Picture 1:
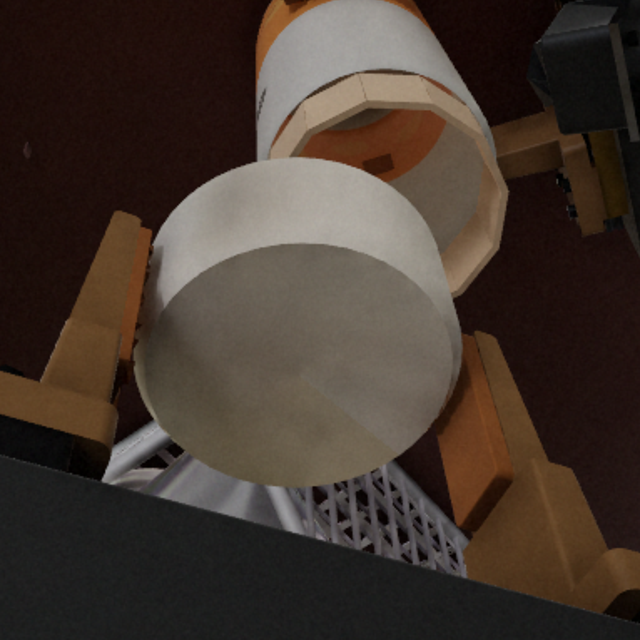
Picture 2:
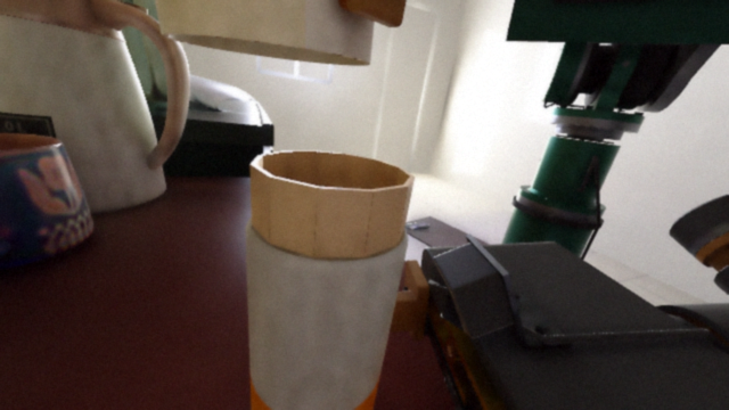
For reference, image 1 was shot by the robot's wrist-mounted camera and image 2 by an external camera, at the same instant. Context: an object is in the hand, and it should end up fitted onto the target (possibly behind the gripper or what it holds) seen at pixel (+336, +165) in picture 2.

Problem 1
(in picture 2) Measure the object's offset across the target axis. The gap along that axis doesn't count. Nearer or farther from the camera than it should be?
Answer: farther

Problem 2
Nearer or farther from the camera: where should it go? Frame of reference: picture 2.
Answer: nearer

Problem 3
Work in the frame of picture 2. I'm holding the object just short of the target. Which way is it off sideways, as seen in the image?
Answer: Left.

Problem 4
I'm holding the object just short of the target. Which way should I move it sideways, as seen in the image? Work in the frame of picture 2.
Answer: Right.

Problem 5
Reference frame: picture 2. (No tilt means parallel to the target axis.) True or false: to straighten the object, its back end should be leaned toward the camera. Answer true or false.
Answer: false

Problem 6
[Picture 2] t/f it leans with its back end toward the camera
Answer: true

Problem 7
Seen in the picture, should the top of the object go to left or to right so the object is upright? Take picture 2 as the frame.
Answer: right
